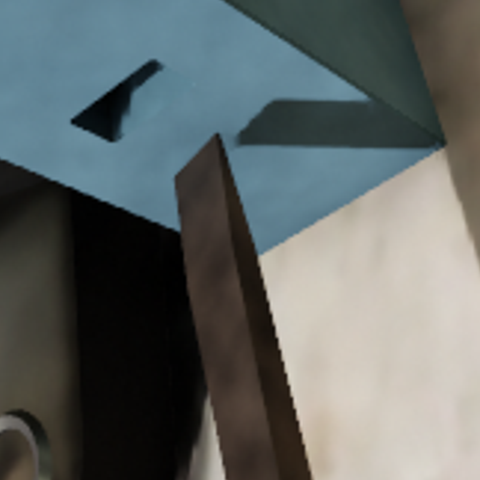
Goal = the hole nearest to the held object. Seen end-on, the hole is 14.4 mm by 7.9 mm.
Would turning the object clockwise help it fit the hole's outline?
Yes.
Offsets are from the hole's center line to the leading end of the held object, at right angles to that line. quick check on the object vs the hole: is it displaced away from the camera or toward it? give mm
away from the camera, 5.9 mm
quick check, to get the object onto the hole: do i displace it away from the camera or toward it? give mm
toward the camera, 5.9 mm
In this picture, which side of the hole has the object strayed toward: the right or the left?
It has strayed toward the right.
